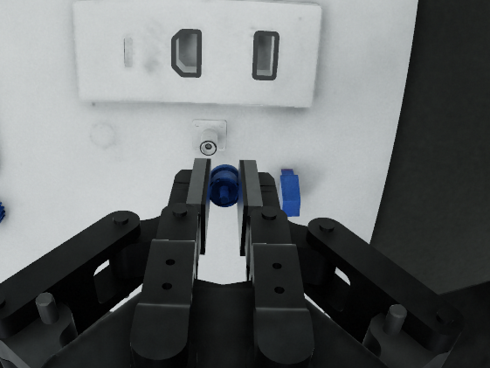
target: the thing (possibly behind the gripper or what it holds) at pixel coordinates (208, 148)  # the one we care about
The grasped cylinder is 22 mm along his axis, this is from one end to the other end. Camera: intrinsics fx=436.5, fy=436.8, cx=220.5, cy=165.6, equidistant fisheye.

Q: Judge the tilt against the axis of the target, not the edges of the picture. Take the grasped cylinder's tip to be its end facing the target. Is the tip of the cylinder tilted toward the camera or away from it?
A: away
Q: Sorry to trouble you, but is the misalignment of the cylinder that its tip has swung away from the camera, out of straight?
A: Yes
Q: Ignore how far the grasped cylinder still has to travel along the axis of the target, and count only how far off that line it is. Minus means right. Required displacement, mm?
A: 8.4 mm
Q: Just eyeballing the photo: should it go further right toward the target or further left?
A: It should go further left.
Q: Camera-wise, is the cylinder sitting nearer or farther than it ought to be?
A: farther
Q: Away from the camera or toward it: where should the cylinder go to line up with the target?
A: Toward it
